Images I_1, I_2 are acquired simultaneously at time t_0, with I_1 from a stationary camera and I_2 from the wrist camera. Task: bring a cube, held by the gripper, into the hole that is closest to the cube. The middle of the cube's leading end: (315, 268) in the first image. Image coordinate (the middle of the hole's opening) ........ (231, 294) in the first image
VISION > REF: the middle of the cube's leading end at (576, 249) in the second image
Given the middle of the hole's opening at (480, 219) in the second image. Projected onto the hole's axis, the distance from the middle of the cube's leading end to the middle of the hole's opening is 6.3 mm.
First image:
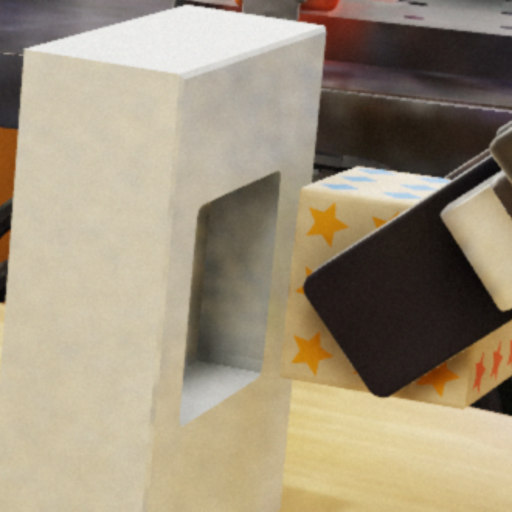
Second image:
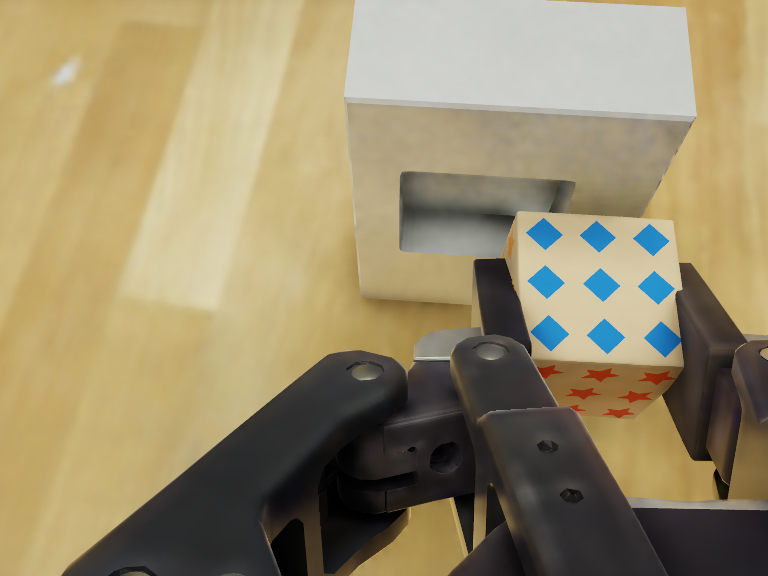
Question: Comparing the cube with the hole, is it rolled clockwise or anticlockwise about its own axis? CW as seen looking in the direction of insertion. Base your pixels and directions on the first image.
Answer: clockwise

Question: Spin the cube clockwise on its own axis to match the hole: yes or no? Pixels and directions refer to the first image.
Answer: no

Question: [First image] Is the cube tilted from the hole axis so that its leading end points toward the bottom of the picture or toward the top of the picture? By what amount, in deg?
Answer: 1 degree down
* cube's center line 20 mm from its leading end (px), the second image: (579, 340)
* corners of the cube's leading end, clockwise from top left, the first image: (292, 185), (355, 164), (337, 344), (274, 378)

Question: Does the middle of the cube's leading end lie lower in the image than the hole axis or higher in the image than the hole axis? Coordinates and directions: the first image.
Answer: higher

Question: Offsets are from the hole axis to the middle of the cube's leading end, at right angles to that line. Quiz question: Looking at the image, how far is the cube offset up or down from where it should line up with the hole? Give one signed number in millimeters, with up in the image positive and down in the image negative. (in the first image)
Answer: +6 mm
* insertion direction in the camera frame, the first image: [-0.95, -0.15, 0.28]
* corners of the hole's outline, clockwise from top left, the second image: (399, 170), (578, 180), (548, 261), (398, 251)
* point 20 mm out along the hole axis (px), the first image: (356, 317)
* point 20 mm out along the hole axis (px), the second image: (477, 306)
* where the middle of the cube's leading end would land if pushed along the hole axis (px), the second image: (575, 222)
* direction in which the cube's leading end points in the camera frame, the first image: [-0.95, -0.14, 0.28]
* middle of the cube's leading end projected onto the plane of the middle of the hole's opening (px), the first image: (278, 261)

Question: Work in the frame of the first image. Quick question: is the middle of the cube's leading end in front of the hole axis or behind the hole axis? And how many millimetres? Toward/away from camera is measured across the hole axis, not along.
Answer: 19 mm behind
